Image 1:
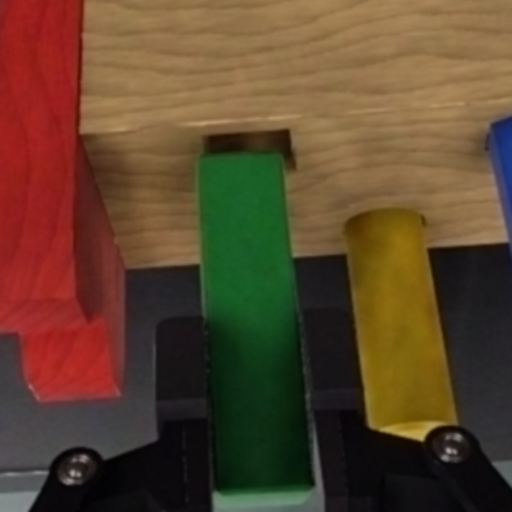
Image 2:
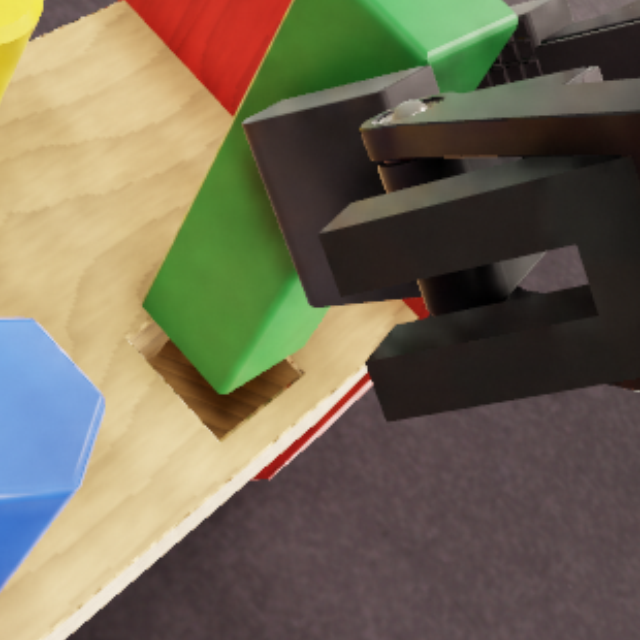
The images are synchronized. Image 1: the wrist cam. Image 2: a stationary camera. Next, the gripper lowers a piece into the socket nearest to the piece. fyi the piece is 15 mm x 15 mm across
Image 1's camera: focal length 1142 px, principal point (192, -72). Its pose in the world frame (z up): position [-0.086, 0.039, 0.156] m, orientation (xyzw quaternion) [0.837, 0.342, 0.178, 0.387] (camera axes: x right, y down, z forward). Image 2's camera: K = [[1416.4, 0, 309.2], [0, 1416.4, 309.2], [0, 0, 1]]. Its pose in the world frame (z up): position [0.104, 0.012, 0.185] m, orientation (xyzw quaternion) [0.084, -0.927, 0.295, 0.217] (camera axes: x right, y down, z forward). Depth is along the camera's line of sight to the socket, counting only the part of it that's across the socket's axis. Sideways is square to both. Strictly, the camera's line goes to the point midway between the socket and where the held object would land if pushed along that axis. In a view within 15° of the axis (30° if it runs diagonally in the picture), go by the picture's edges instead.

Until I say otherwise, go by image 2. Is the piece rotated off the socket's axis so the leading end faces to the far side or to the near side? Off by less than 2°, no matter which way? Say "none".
none

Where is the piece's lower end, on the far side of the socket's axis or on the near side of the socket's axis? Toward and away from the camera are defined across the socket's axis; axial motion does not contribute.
Far side

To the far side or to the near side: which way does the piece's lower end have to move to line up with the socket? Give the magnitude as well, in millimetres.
Near side, 3 mm

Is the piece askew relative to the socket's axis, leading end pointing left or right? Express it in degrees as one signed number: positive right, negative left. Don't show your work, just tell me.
+6

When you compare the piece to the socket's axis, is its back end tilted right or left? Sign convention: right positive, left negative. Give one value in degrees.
-6

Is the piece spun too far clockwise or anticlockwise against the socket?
clockwise

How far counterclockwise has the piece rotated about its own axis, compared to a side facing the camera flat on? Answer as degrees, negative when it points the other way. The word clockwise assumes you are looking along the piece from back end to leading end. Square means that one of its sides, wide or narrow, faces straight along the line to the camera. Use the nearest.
-24

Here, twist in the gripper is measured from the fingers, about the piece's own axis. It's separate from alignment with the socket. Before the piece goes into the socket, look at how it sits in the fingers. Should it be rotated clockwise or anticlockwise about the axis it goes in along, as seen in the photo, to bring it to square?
It should be rotated anticlockwise.
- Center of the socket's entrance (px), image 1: (250, 154)
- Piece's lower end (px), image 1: (237, 166)
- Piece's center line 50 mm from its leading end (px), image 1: (261, 471)
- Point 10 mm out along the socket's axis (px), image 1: (254, 206)
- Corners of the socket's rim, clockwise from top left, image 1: (203, 136), (292, 129), (294, 171), (210, 177)
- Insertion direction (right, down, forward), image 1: [-0.03, -0.77, 0.64]
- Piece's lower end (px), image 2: (222, 327)
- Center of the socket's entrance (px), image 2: (217, 355)
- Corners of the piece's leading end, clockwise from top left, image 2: (134, 306), (225, 258), (306, 348), (218, 402)
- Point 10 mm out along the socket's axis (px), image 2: (254, 311)
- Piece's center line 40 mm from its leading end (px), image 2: (360, 90)
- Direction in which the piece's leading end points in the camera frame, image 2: [-0.38, 0.58, 0.72]
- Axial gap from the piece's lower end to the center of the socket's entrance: 1 mm
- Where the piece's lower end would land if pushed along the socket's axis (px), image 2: (218, 332)
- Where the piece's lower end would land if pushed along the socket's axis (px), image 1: (237, 161)

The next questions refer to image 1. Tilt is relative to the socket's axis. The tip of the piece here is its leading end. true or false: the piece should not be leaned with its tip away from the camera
false
